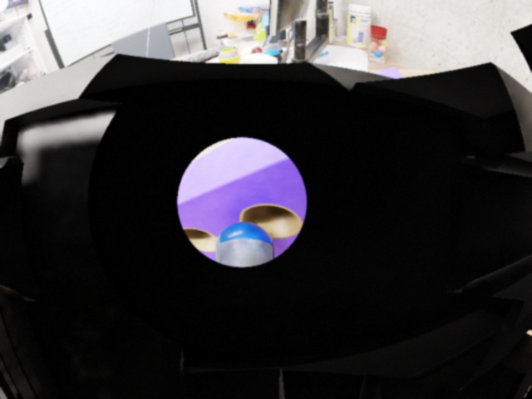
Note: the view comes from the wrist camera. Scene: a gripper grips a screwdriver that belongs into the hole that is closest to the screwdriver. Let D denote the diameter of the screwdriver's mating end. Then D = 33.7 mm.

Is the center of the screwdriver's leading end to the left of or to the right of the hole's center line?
left

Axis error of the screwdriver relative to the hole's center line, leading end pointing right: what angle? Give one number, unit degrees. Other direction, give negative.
-11

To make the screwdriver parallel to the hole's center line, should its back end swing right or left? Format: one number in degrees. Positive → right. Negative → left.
-11

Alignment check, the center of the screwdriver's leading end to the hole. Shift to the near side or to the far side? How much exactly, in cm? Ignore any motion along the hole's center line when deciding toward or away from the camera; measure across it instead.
near side, 0.44 cm

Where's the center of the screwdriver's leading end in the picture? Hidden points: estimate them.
(244, 226)

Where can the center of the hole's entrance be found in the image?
(270, 223)

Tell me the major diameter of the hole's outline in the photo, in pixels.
58 px

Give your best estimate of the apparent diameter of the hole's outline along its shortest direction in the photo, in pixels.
32 px

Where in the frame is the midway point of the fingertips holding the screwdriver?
(245, 373)

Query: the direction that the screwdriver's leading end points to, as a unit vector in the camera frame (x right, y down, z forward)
[-0.05, -0.82, 0.57]

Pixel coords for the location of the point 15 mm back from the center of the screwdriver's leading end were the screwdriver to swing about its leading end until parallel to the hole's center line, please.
(239, 248)

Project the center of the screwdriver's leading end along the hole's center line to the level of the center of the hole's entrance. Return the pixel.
(245, 222)

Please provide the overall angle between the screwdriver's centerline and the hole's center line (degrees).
11 deg
